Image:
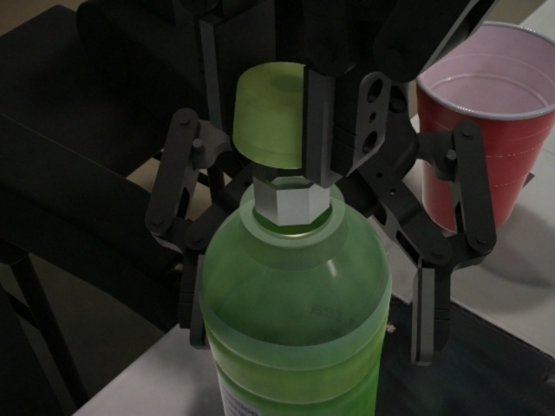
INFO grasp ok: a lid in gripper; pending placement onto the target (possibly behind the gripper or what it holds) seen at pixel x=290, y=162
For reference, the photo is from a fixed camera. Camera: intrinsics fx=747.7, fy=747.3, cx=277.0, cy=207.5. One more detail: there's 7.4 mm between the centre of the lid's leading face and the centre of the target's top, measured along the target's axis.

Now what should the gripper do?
Swing the lid's top 7.4° left and 8.8° towards the camera, pivoting on its bottom. Shift the lid 1.6 mm right and 1.5 mm towards the camera. Then guide it straight on.
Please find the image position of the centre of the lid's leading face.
(283, 140)
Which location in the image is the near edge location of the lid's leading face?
(285, 168)
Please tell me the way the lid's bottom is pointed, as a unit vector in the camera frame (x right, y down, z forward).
[-0.09, 0.80, 0.60]
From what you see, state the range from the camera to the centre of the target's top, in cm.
21.8 cm
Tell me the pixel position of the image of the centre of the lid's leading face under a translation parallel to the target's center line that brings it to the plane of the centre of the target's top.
(284, 159)
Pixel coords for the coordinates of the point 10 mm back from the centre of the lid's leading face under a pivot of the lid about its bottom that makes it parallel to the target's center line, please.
(282, 112)
